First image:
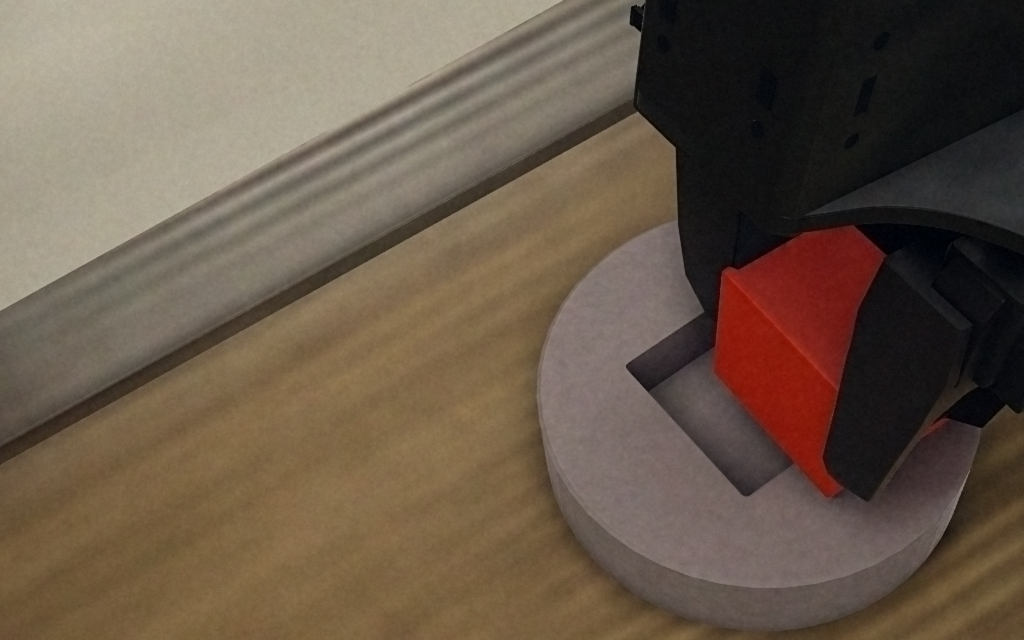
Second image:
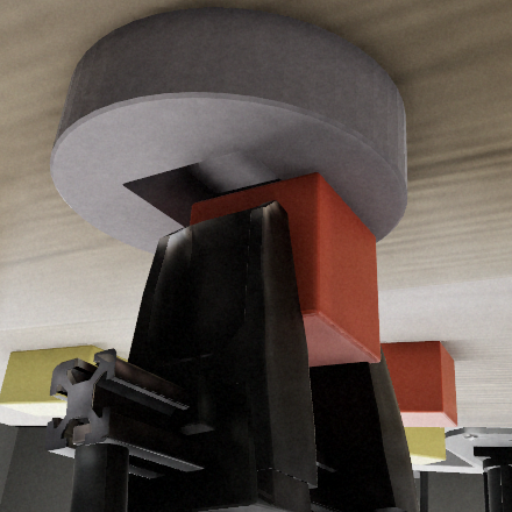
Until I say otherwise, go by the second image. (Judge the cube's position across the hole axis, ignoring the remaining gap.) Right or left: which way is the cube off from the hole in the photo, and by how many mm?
Right, 12.8 mm
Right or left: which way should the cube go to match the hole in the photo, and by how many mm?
Left, 12.8 mm
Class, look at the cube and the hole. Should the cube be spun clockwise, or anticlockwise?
anticlockwise
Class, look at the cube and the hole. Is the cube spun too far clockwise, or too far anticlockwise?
clockwise
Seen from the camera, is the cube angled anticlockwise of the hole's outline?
No
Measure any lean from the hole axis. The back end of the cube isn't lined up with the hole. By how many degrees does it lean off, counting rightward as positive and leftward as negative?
+2°
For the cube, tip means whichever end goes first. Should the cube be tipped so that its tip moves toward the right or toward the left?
Its tip should move toward the right.
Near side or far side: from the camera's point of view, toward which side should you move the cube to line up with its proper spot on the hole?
Near side
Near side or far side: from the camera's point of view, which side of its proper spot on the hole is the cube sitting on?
Far side
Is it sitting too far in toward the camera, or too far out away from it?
Too far out away from it
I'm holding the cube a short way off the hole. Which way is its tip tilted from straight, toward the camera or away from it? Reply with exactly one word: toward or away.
away
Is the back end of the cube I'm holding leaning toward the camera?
Yes.
